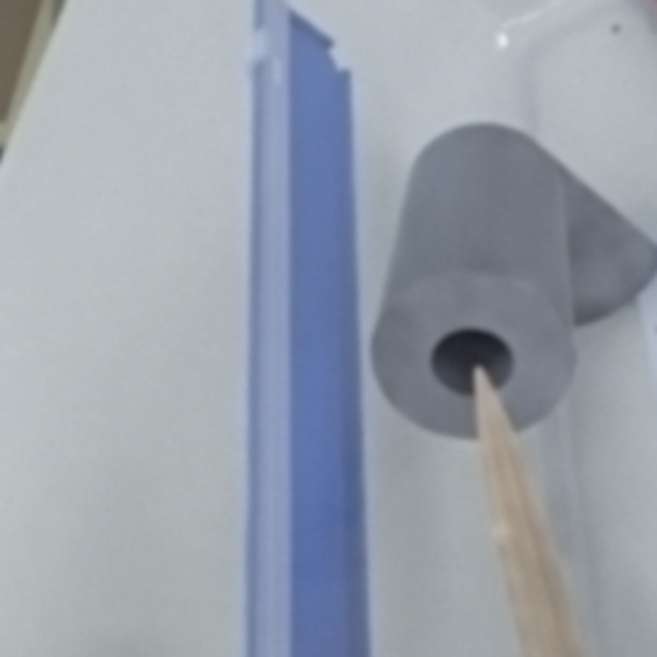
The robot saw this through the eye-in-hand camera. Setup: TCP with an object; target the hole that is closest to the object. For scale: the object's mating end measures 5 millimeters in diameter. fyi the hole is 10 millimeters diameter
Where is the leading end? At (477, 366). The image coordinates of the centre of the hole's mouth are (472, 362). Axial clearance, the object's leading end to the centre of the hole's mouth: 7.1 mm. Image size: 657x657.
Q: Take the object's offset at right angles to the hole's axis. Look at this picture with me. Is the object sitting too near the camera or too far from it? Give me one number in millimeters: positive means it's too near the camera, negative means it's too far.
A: +5 mm
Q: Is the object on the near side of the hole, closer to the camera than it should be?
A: Yes
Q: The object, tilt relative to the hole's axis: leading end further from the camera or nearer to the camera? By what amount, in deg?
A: Nearer, 3°
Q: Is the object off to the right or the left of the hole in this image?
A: The right
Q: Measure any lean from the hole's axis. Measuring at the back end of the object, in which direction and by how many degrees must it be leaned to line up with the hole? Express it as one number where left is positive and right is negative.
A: +12°
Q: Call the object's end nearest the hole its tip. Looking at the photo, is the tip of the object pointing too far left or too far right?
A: It's pointing too far left.
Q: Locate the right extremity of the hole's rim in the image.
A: (514, 365)
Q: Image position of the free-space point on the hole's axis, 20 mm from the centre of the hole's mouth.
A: (464, 477)
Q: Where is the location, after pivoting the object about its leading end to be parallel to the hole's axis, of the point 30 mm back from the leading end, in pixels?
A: (464, 573)
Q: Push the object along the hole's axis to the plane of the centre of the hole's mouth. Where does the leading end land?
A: (480, 330)
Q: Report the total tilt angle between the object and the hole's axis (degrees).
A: 12°
